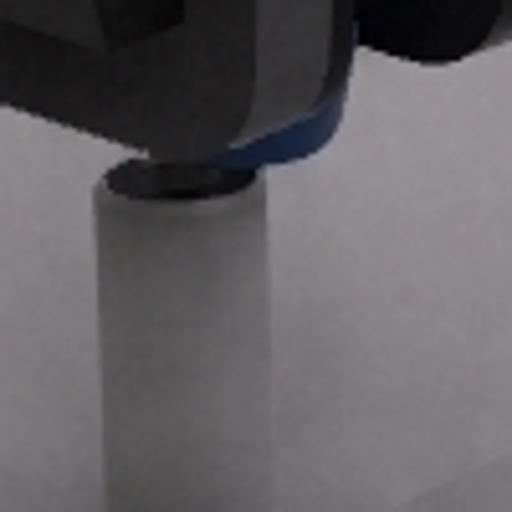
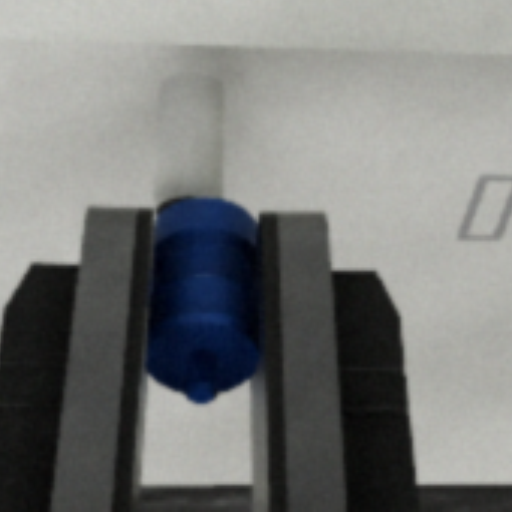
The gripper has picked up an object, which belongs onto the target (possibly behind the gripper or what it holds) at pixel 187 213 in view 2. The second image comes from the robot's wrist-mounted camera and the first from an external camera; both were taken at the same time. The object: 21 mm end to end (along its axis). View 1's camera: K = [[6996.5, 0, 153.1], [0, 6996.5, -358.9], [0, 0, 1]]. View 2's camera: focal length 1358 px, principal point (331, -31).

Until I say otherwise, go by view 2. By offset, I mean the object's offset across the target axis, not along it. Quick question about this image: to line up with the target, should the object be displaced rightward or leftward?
It should be displaced leftward.

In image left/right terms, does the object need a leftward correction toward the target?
Yes

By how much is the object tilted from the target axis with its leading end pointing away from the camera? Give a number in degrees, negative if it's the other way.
+15

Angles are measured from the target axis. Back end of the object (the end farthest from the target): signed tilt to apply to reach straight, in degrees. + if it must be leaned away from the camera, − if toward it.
15°

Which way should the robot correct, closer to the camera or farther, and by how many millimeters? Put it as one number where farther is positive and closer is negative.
+3.4 mm

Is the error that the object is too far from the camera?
No

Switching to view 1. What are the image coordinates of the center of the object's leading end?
(205, 102)

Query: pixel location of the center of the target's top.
(179, 175)

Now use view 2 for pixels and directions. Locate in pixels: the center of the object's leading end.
(204, 236)

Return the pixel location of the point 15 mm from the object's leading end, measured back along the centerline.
(202, 349)

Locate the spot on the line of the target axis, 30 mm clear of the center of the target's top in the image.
(178, 485)

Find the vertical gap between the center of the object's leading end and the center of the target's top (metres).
0.0046

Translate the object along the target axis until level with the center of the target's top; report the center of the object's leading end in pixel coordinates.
(205, 198)

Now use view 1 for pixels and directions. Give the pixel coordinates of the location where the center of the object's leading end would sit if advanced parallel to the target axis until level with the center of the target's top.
(208, 199)

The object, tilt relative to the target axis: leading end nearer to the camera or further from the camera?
further
